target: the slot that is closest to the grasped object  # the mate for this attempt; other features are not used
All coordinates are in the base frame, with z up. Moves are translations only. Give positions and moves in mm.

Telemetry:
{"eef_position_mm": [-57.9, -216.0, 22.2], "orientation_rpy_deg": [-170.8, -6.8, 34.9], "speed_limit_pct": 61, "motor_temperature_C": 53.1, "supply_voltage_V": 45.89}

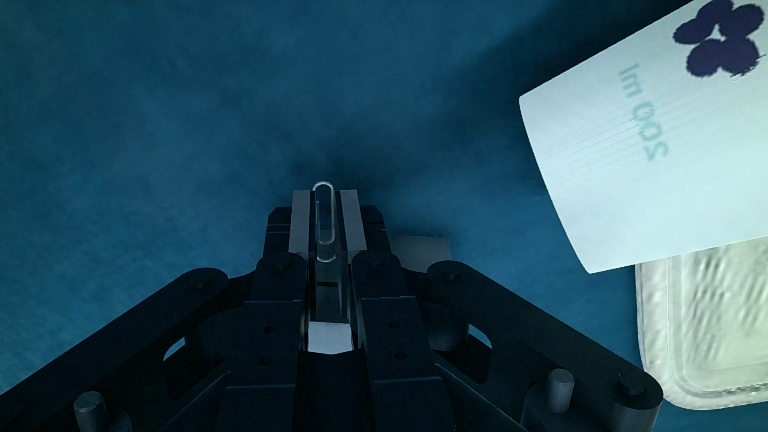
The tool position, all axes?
[-57.9, -216.0, 22.2]
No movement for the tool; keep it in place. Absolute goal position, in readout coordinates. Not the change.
[-57.9, -216.0, 22.2]
